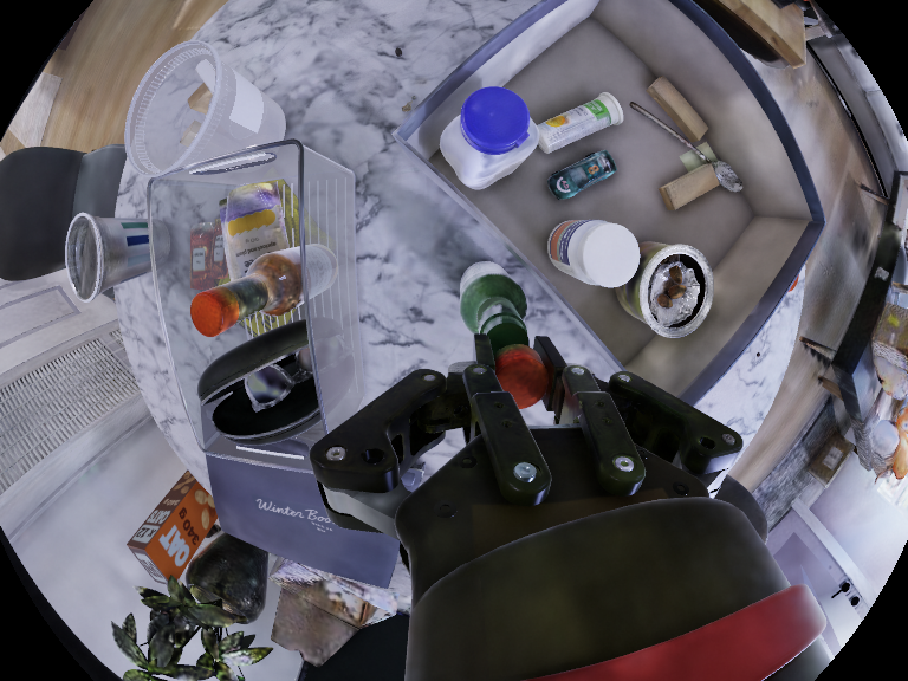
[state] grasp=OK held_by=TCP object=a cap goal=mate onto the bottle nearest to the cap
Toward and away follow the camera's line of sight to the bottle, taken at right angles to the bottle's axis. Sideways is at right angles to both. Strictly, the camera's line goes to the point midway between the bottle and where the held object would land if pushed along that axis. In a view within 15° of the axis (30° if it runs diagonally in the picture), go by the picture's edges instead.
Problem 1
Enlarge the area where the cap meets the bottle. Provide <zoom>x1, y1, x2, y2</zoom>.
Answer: <zoom>430, 250, 570, 390</zoom>
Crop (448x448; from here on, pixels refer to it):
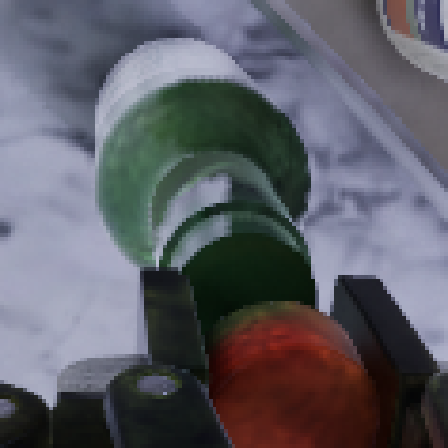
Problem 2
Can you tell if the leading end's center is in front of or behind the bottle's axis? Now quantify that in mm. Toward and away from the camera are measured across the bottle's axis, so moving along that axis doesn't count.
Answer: behind, 8.6 mm
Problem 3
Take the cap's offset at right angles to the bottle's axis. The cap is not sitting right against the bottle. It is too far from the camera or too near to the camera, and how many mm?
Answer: Too far from the camera, by 8.6 mm.
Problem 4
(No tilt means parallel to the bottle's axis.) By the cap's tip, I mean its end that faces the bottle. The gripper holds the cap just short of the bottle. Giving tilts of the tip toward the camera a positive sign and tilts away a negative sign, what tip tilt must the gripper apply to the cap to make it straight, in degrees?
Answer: -5°
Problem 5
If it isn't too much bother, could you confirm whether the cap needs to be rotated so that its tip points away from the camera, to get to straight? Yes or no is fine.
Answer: Yes
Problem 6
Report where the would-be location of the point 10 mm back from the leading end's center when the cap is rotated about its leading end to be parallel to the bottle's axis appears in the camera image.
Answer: (281, 409)
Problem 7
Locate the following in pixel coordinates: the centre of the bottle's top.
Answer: (245, 304)
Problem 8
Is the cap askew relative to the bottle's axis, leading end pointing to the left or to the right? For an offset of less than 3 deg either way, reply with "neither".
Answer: neither
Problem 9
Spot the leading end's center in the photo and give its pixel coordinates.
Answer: (272, 381)
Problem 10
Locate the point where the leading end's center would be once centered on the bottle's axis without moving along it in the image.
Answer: (254, 329)
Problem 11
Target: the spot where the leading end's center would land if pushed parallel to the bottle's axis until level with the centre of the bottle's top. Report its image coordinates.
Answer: (262, 353)
